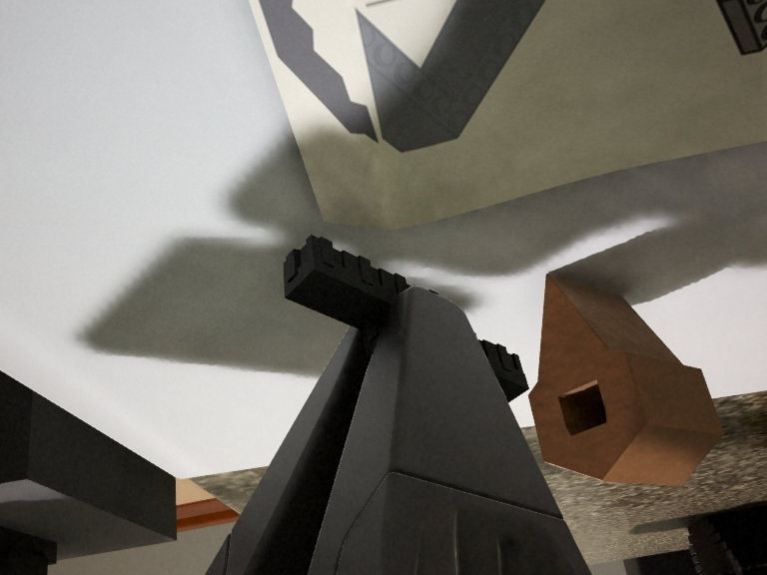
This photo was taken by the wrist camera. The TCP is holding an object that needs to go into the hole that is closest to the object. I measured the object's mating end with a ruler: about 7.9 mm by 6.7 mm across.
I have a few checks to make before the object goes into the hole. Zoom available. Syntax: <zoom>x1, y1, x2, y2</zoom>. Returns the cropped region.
<zoom>450, 290, 650, 490</zoom>
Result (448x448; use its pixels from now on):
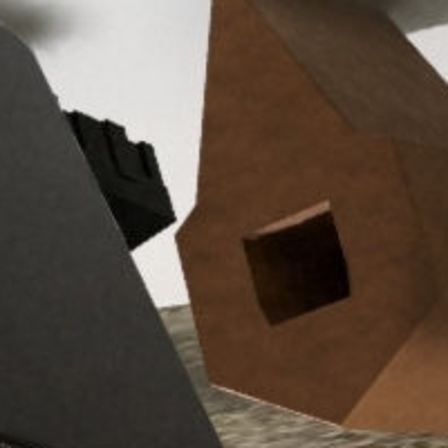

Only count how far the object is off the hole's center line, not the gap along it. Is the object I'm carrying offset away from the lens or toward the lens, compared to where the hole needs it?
It's offset toward the lens.

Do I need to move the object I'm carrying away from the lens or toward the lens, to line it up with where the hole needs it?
I need to move it away from the lens.

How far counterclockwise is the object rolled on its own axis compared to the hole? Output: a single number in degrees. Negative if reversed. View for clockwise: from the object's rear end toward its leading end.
11

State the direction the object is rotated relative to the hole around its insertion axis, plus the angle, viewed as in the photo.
counterclockwise, 11°

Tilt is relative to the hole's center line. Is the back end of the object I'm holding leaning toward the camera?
No.

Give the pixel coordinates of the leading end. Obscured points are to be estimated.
[134, 208]

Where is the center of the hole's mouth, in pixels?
[296, 265]

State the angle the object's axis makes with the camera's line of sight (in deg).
46°

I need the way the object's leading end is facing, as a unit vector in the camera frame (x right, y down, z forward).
[0.77, 0.36, 0.53]

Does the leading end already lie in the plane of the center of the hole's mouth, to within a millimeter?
no

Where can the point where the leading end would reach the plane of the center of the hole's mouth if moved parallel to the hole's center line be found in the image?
[306, 235]
